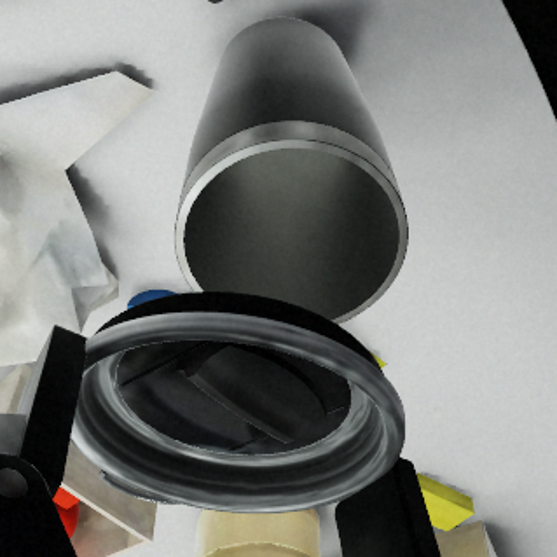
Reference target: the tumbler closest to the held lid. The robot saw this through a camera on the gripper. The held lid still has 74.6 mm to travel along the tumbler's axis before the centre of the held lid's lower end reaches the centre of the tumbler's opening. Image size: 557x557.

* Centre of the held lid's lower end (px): x=233, y=390
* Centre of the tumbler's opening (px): x=291, y=244
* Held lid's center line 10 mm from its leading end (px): x=227, y=431
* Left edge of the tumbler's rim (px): x=183, y=245
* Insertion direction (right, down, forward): [0.05, -0.55, 0.83]
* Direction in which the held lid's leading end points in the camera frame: [0.13, -0.68, 0.72]
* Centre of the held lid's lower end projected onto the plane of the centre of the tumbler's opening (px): x=242, y=204
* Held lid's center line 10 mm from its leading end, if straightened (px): x=231, y=426
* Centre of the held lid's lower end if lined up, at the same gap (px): x=300, y=435

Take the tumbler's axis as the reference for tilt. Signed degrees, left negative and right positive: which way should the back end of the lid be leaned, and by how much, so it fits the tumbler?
+5°

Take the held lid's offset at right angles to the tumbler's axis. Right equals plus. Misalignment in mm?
-14.5 mm

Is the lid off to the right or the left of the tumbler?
It's off to the left.

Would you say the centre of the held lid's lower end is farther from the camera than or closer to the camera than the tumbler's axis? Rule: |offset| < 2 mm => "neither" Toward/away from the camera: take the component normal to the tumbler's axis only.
Closer

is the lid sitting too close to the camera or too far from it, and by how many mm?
too close to the camera, 14.4 mm

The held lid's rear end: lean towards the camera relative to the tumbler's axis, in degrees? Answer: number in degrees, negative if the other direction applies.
-10

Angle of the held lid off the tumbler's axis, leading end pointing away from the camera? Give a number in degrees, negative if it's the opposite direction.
-10
